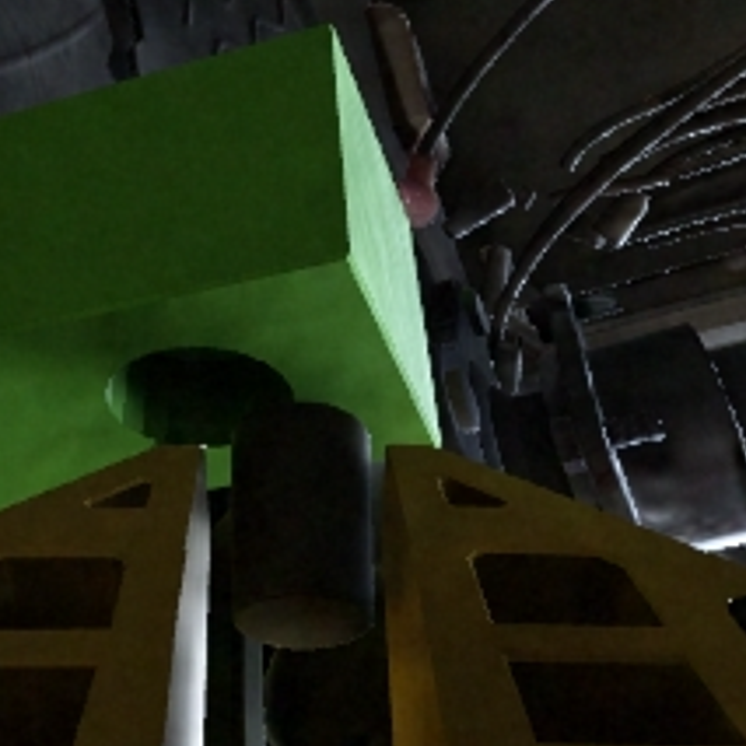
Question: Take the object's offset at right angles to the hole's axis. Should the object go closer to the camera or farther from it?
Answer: Closer
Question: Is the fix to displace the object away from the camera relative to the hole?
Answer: No
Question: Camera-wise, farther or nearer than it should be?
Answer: Farther
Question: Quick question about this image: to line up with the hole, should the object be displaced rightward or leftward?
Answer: It should be displaced leftward.
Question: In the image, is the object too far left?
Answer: No
